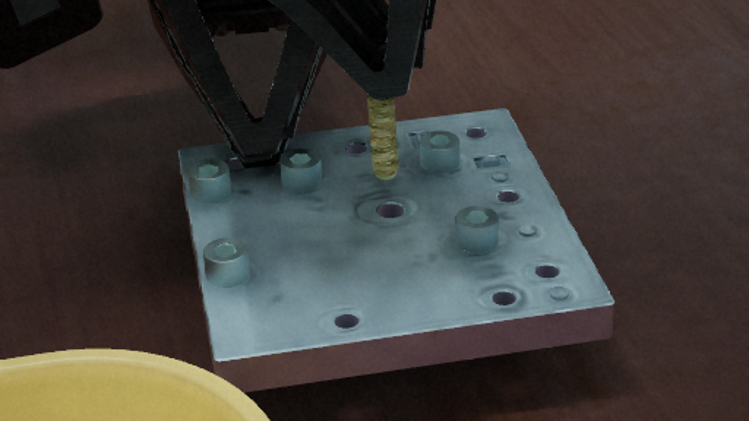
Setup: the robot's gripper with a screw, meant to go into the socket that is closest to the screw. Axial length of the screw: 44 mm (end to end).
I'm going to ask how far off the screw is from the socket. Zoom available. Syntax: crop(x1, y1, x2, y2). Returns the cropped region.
crop(330, 60, 520, 250)
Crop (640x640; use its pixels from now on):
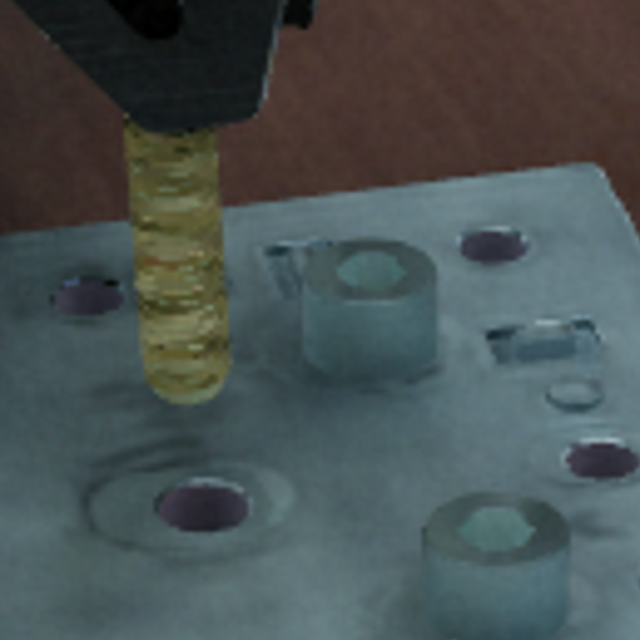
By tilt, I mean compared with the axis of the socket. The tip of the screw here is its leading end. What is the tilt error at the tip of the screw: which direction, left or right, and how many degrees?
Right, 2°
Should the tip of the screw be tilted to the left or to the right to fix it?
The tip should be tilted to the left.
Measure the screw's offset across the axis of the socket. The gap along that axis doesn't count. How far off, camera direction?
8 mm too far from the camera.
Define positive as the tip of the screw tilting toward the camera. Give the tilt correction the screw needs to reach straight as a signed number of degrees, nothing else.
6
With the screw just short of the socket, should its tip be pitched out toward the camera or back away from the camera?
Out toward the camera
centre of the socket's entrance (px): [203, 505]
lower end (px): [187, 383]
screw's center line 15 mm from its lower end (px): [177, 248]
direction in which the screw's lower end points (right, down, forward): [0.06, 0.77, 0.63]
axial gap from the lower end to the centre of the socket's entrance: 8 mm
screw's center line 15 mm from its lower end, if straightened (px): [183, 238]
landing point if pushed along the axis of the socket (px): [189, 455]
